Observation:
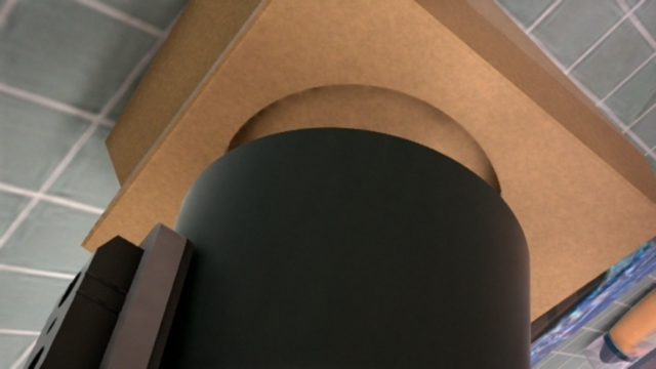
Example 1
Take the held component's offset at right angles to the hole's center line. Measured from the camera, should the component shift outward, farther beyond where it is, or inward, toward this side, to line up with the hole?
Outward
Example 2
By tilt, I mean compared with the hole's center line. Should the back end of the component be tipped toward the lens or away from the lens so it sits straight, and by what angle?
Toward the lens, 9°
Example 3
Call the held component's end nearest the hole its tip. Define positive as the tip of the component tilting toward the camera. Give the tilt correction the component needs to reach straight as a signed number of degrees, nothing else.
-9
